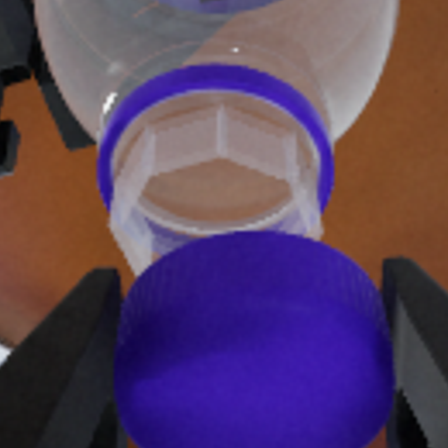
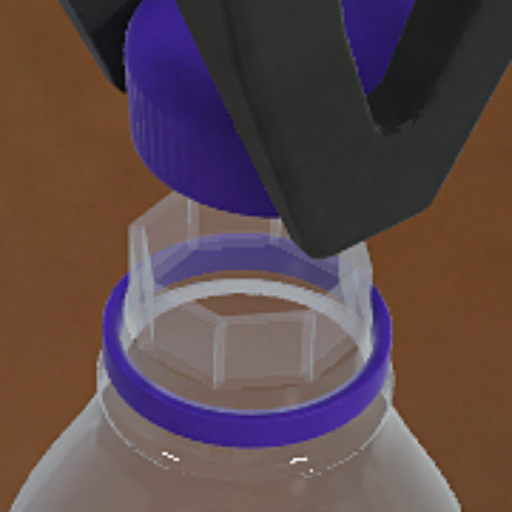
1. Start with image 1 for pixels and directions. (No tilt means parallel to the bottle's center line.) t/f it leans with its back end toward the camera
true
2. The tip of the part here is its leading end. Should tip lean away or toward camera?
toward
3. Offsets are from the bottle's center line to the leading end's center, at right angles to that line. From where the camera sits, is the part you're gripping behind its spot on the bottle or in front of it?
Behind
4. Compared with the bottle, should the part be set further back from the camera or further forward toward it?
Further forward
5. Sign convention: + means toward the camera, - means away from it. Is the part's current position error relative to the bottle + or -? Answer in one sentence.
The error is -.
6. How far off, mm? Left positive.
-4 mm
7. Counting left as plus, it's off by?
-4 mm
